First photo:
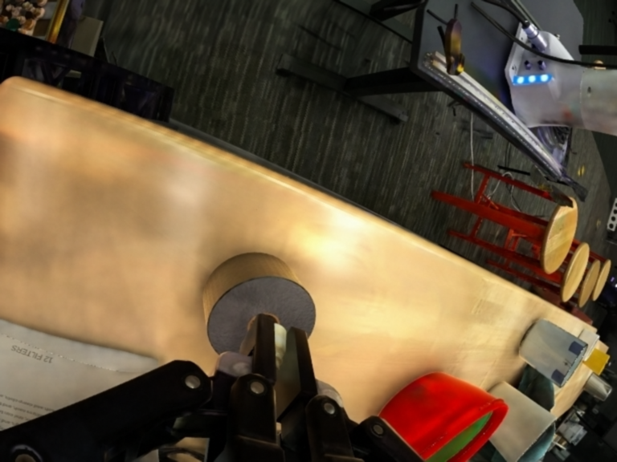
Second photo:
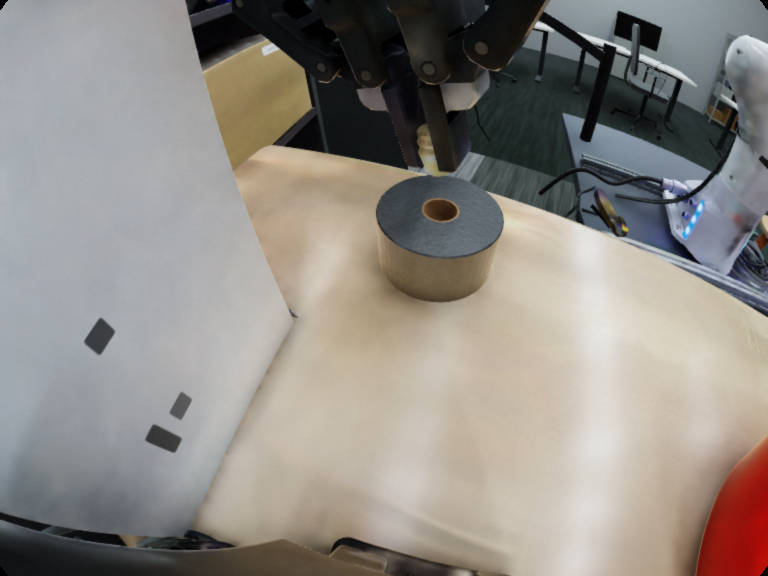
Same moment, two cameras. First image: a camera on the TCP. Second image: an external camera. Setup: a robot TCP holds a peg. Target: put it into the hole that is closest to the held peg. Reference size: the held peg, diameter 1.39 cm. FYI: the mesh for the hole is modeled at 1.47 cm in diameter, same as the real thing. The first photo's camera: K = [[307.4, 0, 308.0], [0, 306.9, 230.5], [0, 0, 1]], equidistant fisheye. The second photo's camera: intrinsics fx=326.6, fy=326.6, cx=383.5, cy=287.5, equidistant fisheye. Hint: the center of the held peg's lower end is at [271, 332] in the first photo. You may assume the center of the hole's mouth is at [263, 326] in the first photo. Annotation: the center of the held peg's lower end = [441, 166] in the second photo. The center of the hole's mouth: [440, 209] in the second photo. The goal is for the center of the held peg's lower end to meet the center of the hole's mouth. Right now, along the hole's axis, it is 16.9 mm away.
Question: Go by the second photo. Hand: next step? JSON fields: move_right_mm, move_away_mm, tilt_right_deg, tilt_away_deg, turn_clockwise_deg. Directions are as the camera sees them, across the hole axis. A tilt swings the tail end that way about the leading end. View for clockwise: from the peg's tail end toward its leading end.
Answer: {"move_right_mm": 1.4, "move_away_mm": -9.1, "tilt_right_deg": 18, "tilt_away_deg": 13, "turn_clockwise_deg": 0}
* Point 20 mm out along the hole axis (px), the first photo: [274, 351]
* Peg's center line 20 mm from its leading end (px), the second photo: [427, 130]
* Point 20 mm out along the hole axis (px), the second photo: [444, 171]
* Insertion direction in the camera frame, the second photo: [0.05, 0.60, 0.80]
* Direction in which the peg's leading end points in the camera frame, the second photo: [0.38, 0.42, 0.82]
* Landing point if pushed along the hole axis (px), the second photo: [438, 197]
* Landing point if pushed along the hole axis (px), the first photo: [262, 311]
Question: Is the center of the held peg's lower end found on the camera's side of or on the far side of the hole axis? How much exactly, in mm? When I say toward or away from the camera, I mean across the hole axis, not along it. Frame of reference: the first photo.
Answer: Camera's side, 8.9 mm
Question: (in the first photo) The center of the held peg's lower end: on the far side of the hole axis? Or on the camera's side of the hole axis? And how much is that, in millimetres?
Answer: Camera's side, 8.9 mm
